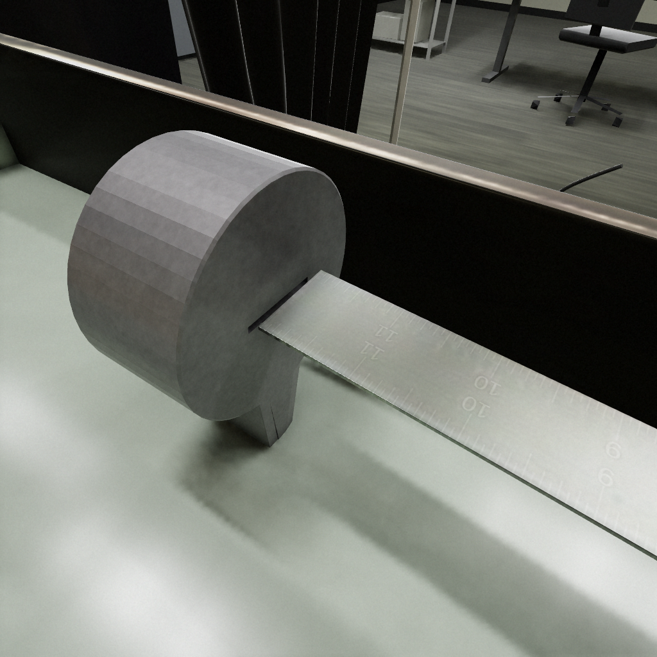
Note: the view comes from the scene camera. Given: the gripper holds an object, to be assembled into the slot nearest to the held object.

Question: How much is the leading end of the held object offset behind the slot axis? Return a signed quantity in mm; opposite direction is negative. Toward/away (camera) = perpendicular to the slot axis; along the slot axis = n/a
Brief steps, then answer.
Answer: Leading end at (291, 297), slot at (280, 303)
Gap along the axis ≈ 5.4 mm
Pushed straight in, it lands at (274, 289)
Its miss has a component of 10.7 px toward the viewer
Scale that way ≈ 1.78 px/mm
Offset = 10.7 / 1.78 = 6.0 mm
Answer: -6.0

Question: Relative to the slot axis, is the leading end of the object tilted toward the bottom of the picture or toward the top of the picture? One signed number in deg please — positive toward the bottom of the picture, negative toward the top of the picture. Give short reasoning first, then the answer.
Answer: Leading end at (291, 297)
50 mm back along its center line: (474, 393)
If it were straight, that would be at (478, 384)
The difference has a component of 9.4 px toward the bottom of the picture
At about 4.63 px/mm, that's 9.4 / 4.63 = 2.0 mm
Its tail end leans asin(2.0 / 50) = 2° that way, so its leading end points toward the top of the picture
Answer: -2

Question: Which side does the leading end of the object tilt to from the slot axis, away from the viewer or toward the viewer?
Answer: Away

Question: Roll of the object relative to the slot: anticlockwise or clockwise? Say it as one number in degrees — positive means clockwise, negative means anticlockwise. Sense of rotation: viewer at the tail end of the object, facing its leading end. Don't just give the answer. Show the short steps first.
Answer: Across its leading end, its midline runs from (257, 328) to (320, 271)
Matched to the slot, that would run from (257, 324) to (320, 274)
So it's rolled about 6° anticlockwise
Answer: -6

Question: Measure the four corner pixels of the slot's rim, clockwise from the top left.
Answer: (247, 327), (307, 276), (307, 282), (248, 334)

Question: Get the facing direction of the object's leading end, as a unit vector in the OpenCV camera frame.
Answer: [-0.82, -0.44, 0.38]

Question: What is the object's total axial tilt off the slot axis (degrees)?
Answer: 3
